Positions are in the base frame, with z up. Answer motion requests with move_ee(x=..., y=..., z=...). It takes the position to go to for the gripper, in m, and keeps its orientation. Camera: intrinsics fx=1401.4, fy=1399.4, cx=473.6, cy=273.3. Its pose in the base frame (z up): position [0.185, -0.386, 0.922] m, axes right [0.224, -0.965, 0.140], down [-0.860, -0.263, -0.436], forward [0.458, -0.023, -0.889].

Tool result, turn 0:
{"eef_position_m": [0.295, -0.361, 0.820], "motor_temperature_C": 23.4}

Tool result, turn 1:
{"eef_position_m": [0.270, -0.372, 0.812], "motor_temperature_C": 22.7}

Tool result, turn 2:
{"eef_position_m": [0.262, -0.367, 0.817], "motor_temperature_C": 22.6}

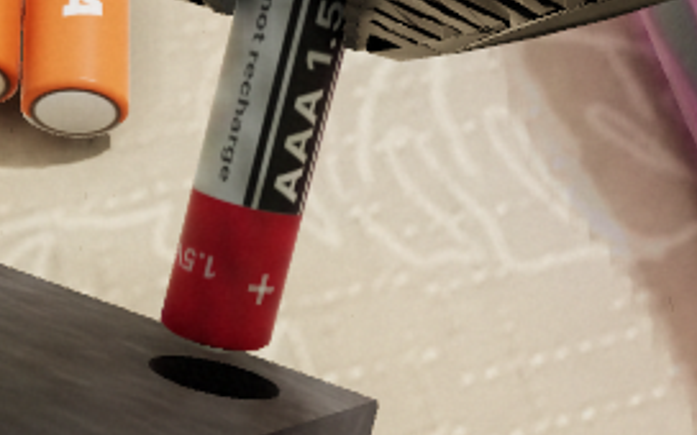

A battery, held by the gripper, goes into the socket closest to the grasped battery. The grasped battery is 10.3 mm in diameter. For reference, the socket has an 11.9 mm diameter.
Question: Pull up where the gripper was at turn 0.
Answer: [0.295, -0.361, 0.820]
